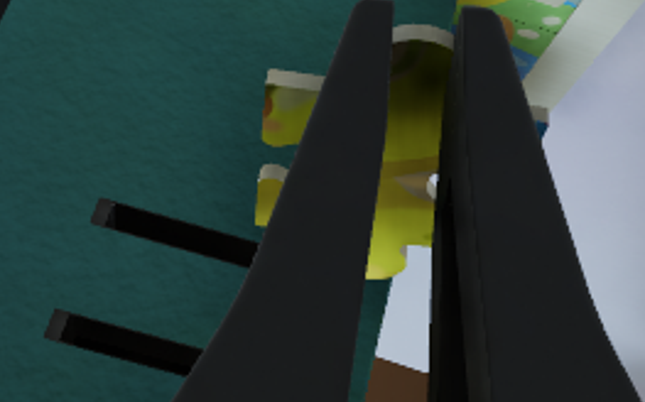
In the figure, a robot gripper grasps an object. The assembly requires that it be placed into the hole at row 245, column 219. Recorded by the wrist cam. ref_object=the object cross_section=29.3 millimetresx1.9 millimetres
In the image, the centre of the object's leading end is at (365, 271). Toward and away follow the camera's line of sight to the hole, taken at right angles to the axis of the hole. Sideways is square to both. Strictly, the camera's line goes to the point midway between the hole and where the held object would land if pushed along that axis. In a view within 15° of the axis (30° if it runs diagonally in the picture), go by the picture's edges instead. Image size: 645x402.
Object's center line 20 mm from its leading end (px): (385, 193)
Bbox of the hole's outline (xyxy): [104, 202, 330, 288]
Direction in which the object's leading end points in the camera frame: [-0.16, 0.66, 0.73]
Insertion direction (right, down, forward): [-0.23, 0.48, 0.84]
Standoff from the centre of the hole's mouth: 9 mm
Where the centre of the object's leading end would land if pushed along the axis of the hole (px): (353, 286)
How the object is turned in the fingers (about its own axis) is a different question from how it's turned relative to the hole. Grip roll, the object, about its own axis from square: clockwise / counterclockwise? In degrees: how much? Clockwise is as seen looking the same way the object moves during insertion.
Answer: 1° clockwise
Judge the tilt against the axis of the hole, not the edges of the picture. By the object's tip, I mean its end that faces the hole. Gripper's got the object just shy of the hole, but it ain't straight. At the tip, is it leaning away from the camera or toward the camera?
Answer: Toward
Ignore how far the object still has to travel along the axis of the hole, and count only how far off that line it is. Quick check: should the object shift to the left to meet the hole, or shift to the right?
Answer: It should shift to the left.
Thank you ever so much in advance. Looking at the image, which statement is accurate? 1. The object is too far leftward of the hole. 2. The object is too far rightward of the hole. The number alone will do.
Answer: 2
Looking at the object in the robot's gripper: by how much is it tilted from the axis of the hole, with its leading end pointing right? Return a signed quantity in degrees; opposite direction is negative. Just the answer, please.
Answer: 8
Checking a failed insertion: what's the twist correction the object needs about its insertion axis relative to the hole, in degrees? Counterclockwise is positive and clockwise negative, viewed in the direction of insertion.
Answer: -7°
